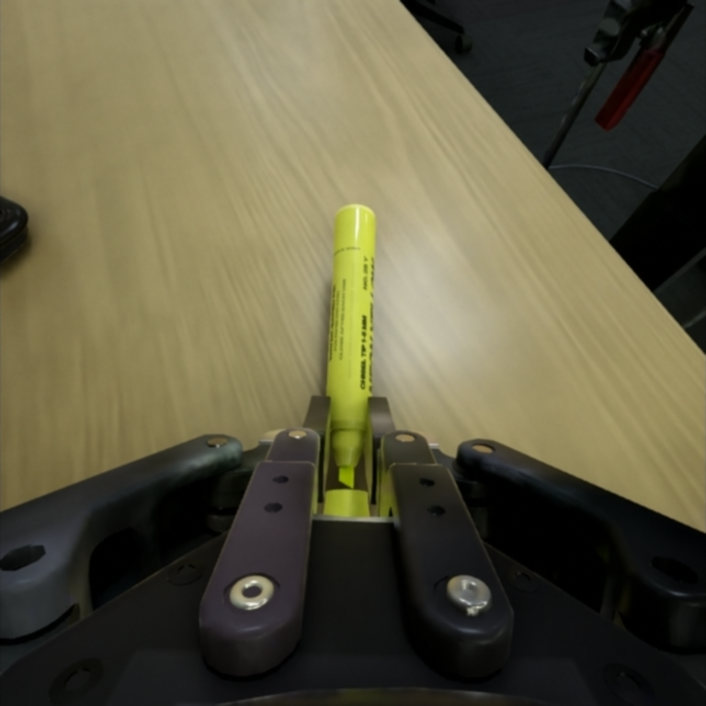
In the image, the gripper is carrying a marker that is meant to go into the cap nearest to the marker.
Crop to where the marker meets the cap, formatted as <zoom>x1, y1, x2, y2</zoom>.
<zoom>300, 410, 410, 520</zoom>
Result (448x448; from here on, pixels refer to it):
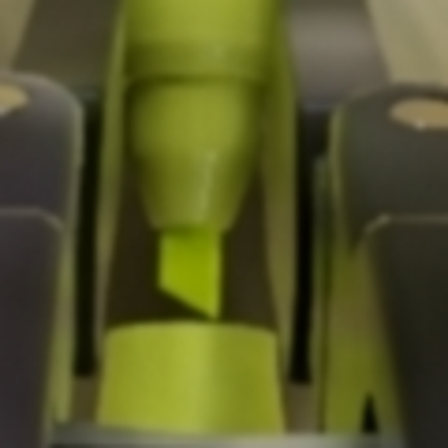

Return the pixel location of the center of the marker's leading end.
(198, 318)

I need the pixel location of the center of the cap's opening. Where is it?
(191, 336)

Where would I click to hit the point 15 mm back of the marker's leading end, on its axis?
(204, 139)

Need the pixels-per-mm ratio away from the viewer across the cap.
1.7

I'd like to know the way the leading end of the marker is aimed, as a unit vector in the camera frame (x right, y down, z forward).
[-0.03, 0.94, -0.33]

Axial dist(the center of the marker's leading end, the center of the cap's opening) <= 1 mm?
yes

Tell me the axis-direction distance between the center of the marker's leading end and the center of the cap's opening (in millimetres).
0.8

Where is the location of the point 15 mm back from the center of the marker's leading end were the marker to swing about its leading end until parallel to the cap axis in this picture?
(201, 143)

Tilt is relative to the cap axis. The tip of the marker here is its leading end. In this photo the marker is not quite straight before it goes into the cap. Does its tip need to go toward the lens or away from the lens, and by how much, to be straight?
Toward the lens, 7°

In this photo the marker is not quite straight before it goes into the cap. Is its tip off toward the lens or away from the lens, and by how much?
Away from the lens, 7°

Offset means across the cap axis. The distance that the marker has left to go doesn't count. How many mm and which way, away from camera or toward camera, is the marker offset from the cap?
4.5 mm toward the camera.

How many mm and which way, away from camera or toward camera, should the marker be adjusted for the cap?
4.5 mm away from the camera.
